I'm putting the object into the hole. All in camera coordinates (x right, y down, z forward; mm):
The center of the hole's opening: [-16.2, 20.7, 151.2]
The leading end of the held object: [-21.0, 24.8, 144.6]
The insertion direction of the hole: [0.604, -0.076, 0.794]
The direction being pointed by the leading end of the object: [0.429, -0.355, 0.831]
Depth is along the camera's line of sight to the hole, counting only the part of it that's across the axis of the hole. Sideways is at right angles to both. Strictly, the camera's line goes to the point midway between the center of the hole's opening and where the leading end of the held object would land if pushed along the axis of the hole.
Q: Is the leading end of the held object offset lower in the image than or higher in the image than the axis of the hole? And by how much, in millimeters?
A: Lower, 3.4 mm
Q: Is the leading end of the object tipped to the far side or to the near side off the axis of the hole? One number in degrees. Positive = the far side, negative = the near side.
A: +4
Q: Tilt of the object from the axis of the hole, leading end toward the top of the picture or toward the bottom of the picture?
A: Up
